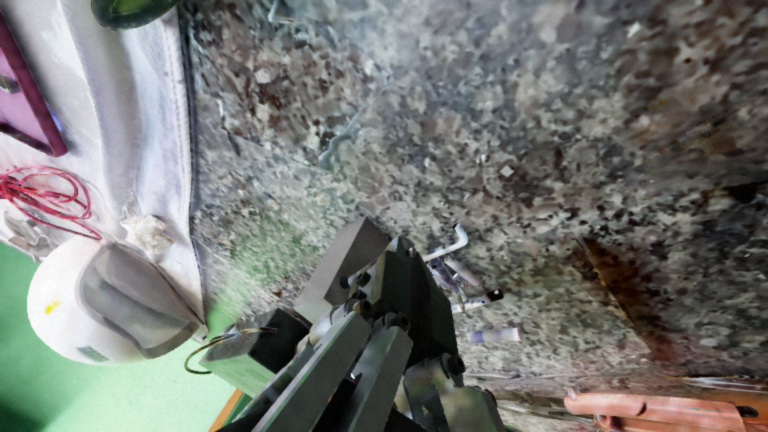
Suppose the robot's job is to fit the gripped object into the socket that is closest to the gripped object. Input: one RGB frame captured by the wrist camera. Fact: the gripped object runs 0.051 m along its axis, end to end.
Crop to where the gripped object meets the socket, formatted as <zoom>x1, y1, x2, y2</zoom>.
<zoom>290, 230, 390, 330</zoom>
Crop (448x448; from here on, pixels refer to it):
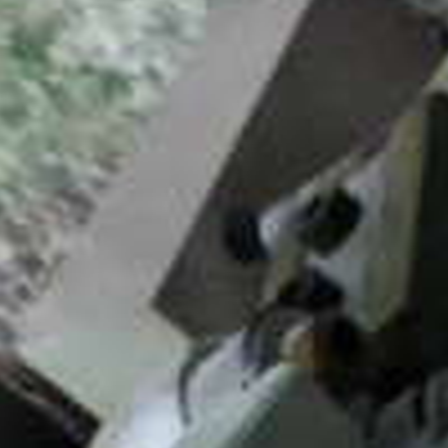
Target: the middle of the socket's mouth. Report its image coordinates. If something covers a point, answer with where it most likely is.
(246, 234)
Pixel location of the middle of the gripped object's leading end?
(279, 235)
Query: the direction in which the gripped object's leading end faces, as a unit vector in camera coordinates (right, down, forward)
[-0.63, 0.51, 0.58]
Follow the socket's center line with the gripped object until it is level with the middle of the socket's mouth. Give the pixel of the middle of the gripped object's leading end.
(239, 248)
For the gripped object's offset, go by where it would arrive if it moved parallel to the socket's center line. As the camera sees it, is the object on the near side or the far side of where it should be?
the near side
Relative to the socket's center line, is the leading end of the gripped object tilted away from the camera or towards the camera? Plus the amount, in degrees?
Hard to tell from this view: probably between 6° towards and 25° away. A closer look or another angle would help.
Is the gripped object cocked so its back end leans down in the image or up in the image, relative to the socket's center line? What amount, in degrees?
Can't tell exactly from this view: somewhere between 27° up and 4° down. A closer look or another angle would help.
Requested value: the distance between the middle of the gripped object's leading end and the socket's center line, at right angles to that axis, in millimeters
2.3 mm
